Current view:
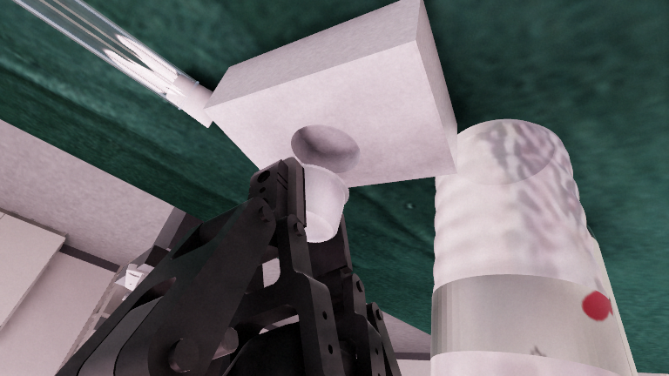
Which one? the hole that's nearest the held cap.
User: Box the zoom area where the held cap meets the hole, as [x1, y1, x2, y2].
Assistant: [250, 110, 410, 270]
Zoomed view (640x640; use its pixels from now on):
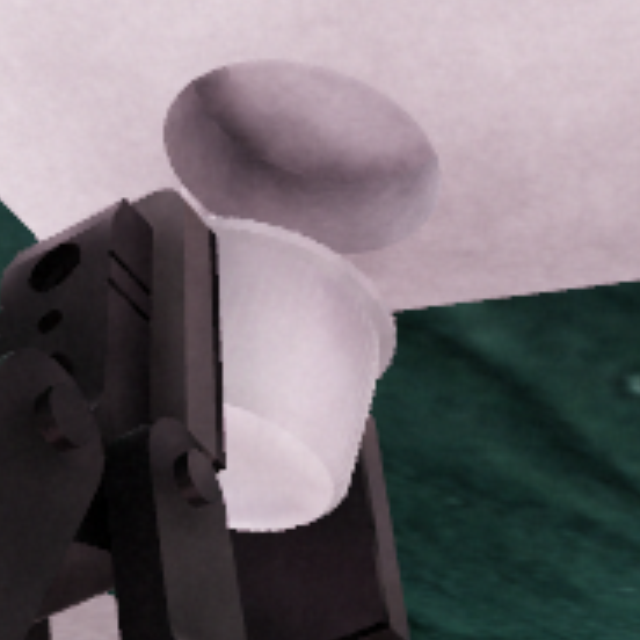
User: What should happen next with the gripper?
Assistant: Shift the held cap 5.7 mm nearer to the camera. Then guide it straight in.
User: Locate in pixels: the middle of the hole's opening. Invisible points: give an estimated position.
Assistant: (301,165)
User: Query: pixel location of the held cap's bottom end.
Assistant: (256,311)
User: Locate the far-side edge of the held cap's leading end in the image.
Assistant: (235,383)
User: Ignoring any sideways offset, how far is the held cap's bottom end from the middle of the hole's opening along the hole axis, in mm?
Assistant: 19.3 mm
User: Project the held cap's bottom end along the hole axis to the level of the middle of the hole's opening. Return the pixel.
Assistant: (291,192)
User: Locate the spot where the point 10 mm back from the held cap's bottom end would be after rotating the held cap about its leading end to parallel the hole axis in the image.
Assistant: (236,380)
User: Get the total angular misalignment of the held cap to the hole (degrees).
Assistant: 1°
